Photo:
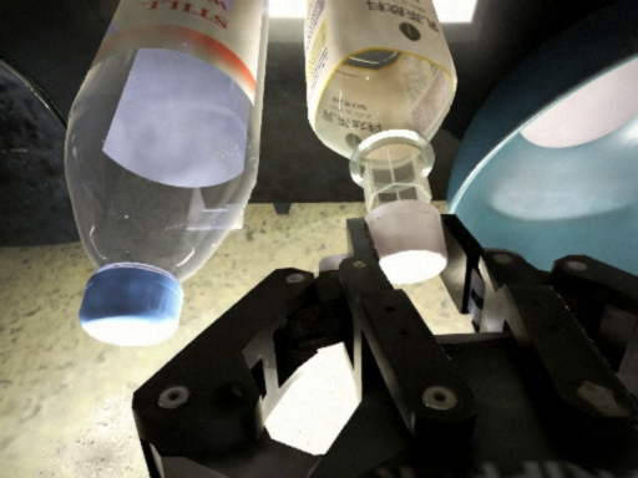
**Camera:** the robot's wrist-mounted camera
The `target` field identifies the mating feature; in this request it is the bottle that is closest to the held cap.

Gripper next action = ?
Swing the held cap's rear end 4.0° nearer to the camera, pivoting on its leading end. Shift the held cap 8.7 mm nearer to the camera. Then push it straight on.
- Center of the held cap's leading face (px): (400, 221)
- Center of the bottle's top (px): (398, 203)
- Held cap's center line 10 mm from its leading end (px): (404, 244)
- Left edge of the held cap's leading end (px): (362, 228)
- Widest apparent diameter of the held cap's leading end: 78 px
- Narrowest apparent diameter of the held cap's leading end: 41 px
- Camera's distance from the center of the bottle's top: 16.4 cm
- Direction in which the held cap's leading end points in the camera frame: [-0.04, -0.86, 0.51]
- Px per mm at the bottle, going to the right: 2.8
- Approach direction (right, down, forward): [-0.03, -0.82, 0.57]
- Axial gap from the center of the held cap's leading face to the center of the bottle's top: 1.9 mm
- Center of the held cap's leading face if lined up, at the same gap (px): (399, 207)
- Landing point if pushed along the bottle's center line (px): (400, 217)
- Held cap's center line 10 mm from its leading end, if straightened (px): (404, 243)
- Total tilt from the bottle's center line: 4.1°
